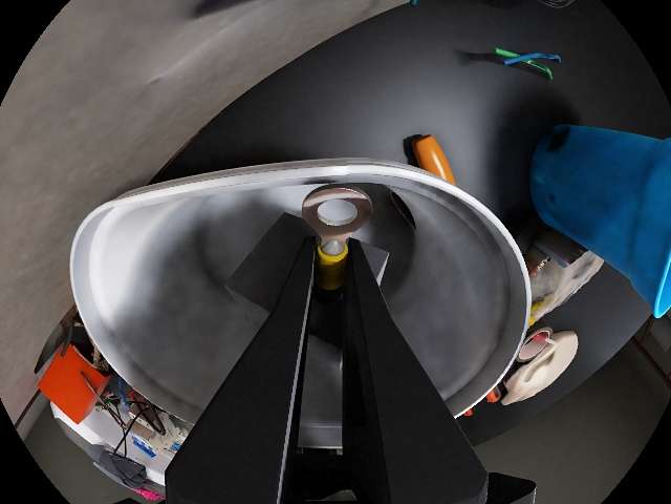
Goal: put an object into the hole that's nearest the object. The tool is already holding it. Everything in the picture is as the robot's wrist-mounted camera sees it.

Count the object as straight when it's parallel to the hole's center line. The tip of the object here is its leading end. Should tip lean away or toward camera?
toward
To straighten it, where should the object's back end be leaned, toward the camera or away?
It should be leaned away from the camera.
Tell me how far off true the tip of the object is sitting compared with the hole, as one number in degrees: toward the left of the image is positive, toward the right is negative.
4.1°
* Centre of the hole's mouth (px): (325, 286)
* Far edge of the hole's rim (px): (324, 270)
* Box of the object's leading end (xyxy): [312, 259, 345, 290]
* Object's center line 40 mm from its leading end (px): (338, 200)
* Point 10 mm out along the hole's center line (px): (324, 273)
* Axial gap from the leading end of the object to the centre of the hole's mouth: 12.3 mm
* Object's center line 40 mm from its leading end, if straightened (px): (325, 188)
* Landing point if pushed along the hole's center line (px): (329, 290)
